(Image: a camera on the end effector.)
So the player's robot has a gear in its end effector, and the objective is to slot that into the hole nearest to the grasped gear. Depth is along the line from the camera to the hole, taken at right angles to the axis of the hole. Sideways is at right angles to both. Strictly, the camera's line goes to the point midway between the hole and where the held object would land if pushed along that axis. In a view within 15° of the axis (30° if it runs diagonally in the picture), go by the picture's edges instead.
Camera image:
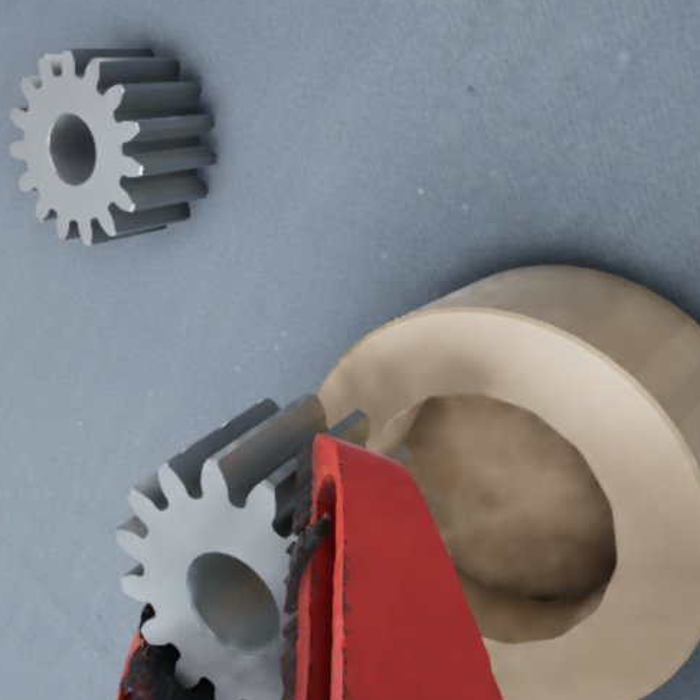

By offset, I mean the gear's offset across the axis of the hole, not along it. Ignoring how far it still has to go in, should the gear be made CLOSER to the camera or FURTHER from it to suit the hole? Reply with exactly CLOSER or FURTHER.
CLOSER
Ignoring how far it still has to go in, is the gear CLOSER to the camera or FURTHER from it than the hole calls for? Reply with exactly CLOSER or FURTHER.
FURTHER
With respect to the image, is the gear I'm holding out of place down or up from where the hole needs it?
up
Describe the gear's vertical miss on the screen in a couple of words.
Too far up
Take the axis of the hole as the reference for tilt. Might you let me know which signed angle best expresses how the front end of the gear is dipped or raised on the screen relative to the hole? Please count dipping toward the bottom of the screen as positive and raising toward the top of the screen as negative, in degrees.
-4°
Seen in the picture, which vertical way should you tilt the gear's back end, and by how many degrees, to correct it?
Up, 4°
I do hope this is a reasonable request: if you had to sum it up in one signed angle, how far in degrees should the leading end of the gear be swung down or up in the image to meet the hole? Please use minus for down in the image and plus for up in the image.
-4°
